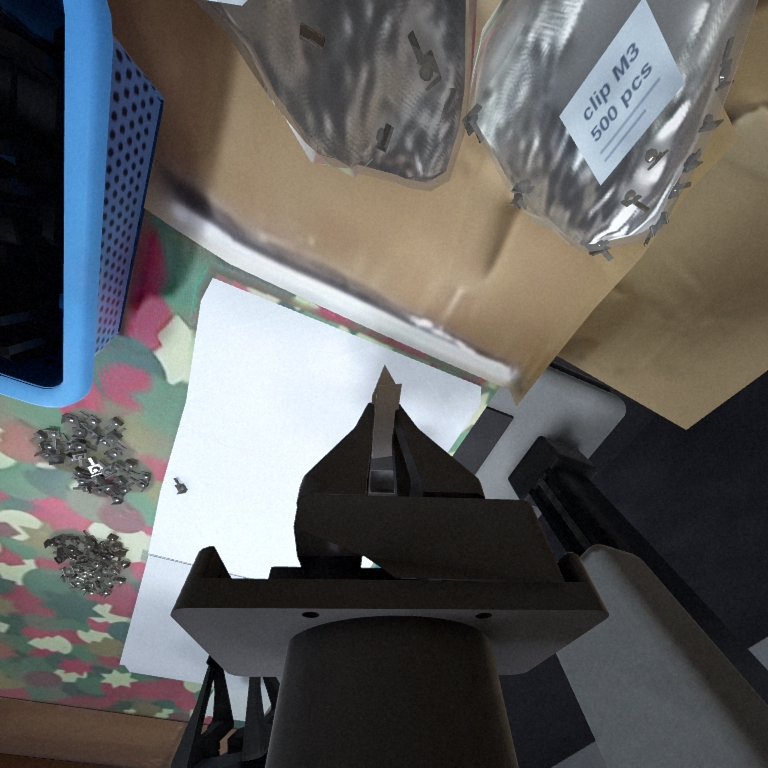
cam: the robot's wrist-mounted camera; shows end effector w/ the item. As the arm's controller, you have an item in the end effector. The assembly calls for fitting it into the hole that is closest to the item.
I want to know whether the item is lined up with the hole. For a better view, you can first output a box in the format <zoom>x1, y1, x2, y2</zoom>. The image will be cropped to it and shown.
<zoom>300, 390, 440, 530</zoom>
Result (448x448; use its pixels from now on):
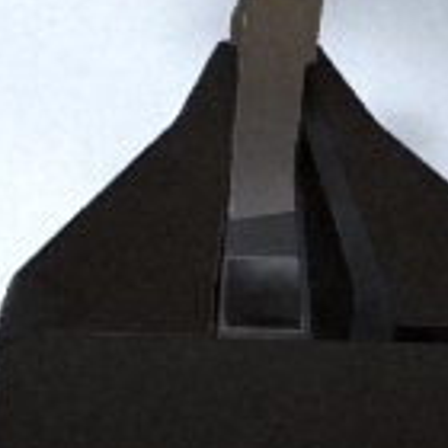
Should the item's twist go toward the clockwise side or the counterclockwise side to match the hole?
clockwise
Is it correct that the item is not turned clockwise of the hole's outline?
Yes
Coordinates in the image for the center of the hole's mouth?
(268, 293)
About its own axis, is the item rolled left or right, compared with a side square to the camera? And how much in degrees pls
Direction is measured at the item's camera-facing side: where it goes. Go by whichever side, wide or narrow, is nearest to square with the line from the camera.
Right, 17 degrees
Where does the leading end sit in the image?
(257, 193)
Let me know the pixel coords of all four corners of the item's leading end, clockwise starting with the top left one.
(219, 176), (282, 168), (296, 211), (231, 220)
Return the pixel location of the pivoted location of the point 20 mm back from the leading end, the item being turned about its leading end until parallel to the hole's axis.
(265, 118)
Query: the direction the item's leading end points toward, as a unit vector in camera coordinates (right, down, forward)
[-0.07, 0.79, 0.60]
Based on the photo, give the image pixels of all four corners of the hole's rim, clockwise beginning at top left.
(225, 258), (309, 260), (313, 329), (224, 327)
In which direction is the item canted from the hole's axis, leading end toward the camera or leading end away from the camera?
Toward
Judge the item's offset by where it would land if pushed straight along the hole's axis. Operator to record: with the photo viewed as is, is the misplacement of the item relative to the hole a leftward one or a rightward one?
Leftward
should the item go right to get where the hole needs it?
yes
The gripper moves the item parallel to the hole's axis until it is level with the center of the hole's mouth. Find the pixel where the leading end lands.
(248, 283)
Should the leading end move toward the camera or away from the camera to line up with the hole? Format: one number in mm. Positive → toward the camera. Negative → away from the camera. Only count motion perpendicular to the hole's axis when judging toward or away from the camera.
1.6
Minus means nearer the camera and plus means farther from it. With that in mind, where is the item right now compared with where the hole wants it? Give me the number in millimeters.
+1.6 mm
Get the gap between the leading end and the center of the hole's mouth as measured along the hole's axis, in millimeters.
28.1 mm
